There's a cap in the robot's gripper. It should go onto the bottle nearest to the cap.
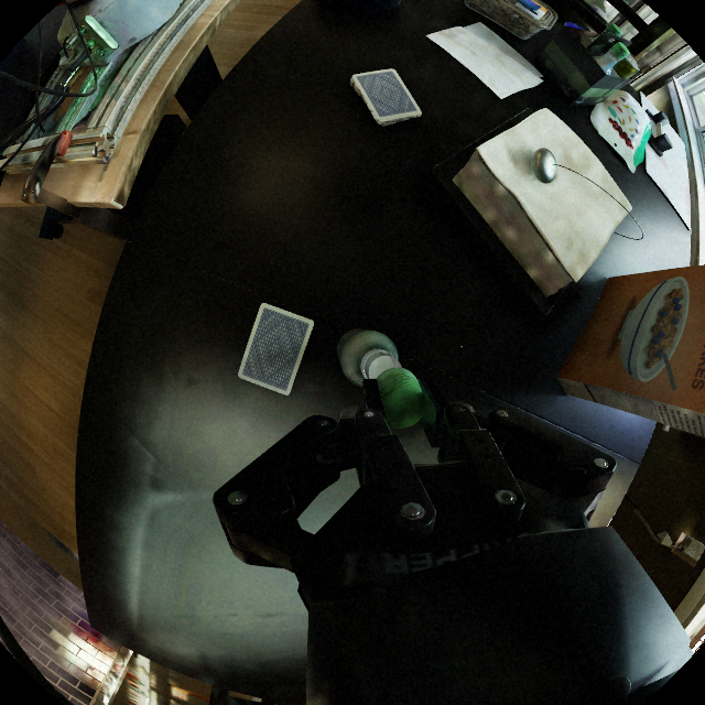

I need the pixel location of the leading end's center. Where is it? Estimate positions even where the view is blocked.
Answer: (395, 387)
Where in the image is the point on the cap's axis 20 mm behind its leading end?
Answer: (401, 406)
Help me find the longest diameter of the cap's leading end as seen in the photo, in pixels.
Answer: 45 px
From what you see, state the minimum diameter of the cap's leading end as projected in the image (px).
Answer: 38 px
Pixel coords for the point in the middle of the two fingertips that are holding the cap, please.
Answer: (396, 394)
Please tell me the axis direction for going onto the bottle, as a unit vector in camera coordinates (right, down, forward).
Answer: [-0.08, -0.09, 0.99]
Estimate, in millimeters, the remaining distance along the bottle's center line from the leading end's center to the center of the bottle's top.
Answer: Can't tell exactly when looking along the axis: roughly 8 to 28 mm. A side view would help.
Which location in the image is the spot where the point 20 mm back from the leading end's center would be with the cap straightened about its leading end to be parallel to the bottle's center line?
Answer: (403, 395)
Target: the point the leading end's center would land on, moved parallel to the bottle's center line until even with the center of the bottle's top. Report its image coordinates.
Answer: (389, 382)
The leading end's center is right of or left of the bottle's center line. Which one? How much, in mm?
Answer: right, 2.8 mm
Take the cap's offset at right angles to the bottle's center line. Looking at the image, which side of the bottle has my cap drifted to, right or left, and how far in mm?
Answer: Right, 2.8 mm
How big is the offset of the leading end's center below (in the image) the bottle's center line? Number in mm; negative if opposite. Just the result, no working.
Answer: 6.0
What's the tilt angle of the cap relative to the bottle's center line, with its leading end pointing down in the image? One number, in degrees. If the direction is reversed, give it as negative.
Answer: -18.1
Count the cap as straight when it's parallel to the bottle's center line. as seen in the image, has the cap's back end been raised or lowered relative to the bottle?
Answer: it's been lowered.
